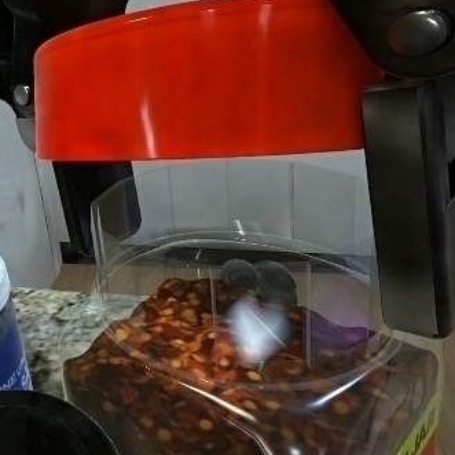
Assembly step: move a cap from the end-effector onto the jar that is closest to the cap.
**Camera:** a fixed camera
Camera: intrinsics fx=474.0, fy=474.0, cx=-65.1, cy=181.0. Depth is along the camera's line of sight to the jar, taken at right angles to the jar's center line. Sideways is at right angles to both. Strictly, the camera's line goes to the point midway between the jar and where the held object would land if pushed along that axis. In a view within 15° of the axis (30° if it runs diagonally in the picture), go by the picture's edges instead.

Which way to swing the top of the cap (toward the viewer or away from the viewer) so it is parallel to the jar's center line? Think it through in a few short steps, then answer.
If it were straight, the cap would be seen about 71° from end-on
It's seen about 88° from end-on
Its top leans 88 - 71 = 17° away from the viewer, so its lower end points toward the viewer
Answer: Toward
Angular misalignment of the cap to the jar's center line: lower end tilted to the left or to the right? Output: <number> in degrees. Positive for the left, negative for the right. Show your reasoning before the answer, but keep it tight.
Lower end at (185, 151)
20 mm back along its center line: (183, 46)
If it were straight, that would be at (176, 47)
The difference has a component of 5.9 px to the right
At about 6.12 px/mm, that's 5.9 / 6.12 = 1.0 mm
Its top leans asin(1.0 / 20) = 3° that way, so its lower end points to the left
Answer: 3
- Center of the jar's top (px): (220, 202)
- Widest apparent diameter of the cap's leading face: 347 px
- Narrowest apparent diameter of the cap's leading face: 13 px
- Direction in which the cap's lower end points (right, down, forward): [0.06, 1.00, 0.08]
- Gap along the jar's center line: 11.5 mm
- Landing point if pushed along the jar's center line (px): (189, 205)
